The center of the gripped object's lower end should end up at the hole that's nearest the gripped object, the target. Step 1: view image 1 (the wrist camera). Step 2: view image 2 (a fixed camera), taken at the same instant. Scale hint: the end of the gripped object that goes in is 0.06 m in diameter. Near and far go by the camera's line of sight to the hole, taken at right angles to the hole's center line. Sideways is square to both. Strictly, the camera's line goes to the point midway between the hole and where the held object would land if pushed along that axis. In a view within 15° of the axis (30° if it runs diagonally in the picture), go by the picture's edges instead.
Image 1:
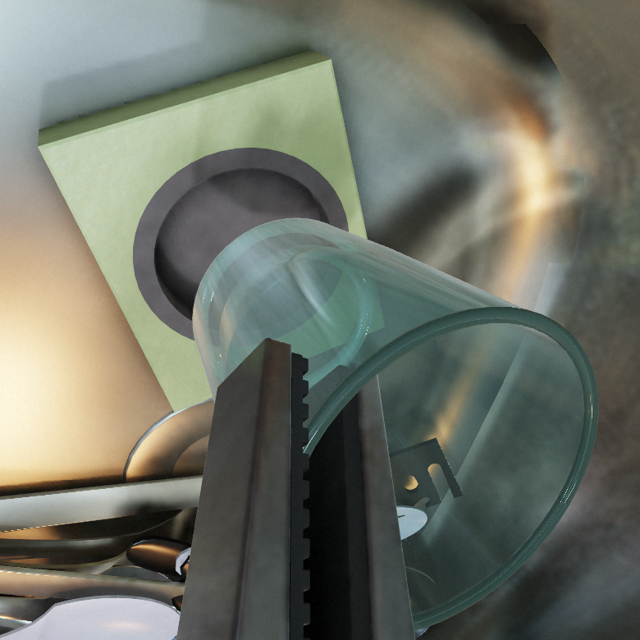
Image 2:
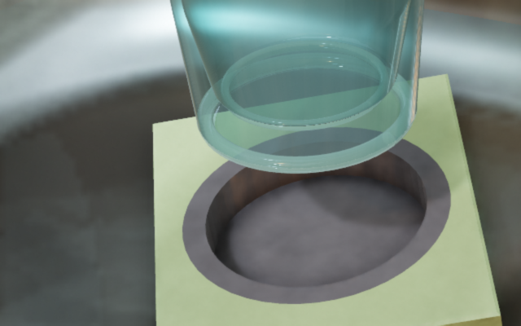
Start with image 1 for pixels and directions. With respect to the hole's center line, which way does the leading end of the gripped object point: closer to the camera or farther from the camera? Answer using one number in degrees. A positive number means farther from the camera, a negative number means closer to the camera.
+4.9
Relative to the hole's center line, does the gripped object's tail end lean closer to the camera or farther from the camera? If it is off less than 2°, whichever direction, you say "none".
closer
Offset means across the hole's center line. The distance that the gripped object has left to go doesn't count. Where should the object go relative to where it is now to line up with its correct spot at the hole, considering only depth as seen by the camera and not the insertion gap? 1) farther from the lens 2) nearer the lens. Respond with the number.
2
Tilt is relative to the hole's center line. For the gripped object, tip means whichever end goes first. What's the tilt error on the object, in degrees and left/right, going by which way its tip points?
6.5° left
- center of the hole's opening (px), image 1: [248, 255]
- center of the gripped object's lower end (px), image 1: [286, 309]
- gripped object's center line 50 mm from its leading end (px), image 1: [358, 384]
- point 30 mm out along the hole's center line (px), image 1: [271, 296]
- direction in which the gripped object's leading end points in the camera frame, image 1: [-0.46, -0.38, 0.80]
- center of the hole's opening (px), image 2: [315, 211]
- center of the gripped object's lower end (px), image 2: [307, 118]
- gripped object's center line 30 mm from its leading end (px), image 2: [299, 17]
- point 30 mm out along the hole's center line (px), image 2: [298, 125]
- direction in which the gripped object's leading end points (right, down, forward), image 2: [0.08, 0.85, 0.53]
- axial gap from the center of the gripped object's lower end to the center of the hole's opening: 34.4 mm
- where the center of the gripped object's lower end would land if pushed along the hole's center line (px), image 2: [326, 217]
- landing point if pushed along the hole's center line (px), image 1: [258, 260]
